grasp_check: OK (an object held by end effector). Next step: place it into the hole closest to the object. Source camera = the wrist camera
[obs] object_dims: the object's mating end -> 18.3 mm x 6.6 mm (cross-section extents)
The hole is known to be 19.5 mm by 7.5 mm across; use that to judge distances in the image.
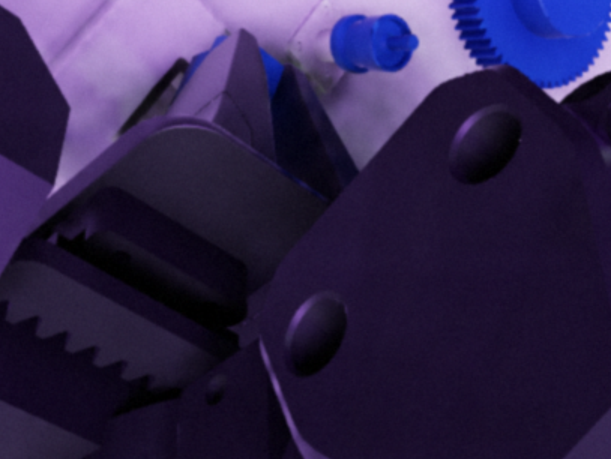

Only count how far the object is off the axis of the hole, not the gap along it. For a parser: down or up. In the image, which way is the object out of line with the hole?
up
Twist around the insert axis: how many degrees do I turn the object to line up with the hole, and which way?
9°, clockwise
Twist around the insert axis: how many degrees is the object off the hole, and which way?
9°, counterclockwise
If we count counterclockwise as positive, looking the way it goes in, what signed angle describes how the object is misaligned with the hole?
9°
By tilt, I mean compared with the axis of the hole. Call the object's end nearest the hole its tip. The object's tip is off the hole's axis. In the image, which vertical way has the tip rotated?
Down
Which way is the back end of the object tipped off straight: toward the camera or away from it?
The back end is tipped away from the camera.
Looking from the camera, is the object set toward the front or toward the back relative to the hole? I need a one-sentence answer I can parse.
It is set toward the back.
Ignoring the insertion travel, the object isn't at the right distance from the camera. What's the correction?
Bring it closer to the camera.
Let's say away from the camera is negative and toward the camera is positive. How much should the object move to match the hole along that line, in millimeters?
+2.2 mm
